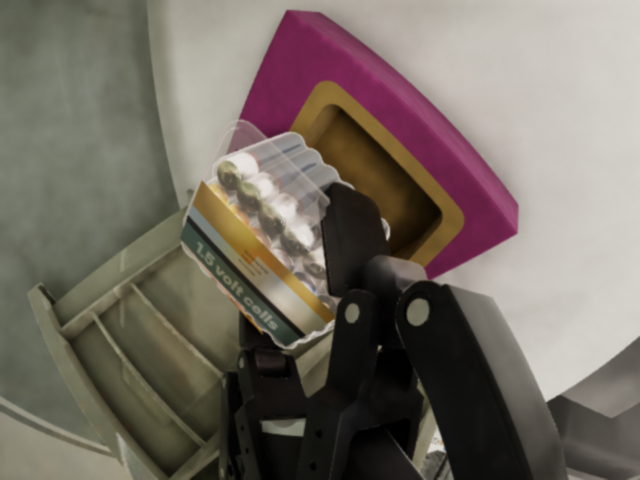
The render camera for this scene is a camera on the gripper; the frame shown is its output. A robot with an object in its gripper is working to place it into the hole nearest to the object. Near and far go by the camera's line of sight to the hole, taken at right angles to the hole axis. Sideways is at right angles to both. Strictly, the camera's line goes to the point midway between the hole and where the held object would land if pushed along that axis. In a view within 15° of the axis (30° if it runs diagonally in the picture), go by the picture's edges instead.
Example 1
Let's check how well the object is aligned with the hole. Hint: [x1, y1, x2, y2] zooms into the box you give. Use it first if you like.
[190, 0, 500, 310]
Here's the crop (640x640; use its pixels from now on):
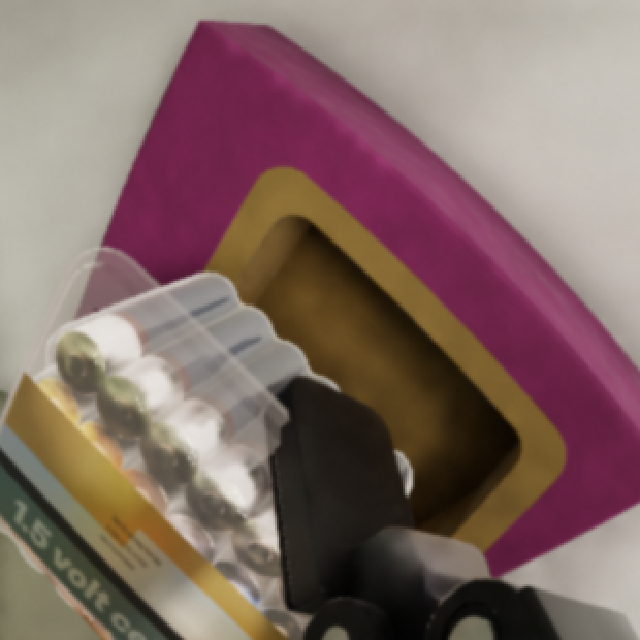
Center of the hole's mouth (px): (336, 419)
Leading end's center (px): (250, 453)
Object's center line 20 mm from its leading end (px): (202, 497)
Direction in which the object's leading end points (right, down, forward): [0.43, -0.48, 0.76]
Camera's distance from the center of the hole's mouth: 12.7 cm
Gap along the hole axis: 10.7 mm
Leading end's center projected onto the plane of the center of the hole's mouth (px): (277, 430)

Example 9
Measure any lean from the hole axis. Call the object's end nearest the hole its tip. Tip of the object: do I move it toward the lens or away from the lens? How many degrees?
Toward the lens, 11°

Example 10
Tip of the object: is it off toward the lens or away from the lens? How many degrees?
Away from the lens, 11°

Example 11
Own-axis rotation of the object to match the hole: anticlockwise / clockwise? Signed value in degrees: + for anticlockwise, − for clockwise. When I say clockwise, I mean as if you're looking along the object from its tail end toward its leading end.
1

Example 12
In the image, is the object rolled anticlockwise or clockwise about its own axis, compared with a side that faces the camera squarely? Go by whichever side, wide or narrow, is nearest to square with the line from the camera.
Anticlockwise

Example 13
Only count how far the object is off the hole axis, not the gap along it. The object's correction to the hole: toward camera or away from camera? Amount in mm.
Toward camera, 15.7 mm.
